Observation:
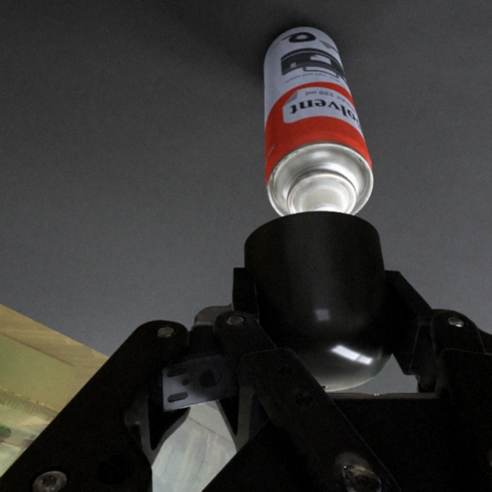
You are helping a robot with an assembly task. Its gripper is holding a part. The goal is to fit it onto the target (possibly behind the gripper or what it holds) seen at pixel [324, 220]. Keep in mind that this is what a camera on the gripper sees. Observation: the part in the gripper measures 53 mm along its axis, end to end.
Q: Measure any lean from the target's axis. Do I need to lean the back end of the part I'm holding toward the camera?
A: Yes.
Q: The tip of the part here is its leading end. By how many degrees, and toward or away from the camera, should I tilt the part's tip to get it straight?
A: 15 degrees, away from the camera.
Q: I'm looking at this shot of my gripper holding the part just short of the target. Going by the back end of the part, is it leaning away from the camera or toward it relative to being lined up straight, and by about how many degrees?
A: Away from the camera, 15°
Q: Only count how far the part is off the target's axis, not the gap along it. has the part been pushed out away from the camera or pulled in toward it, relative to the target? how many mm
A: pulled in toward the camera, 10.9 mm
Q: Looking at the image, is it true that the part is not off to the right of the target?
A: Yes
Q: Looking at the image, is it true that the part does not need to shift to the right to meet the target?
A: No
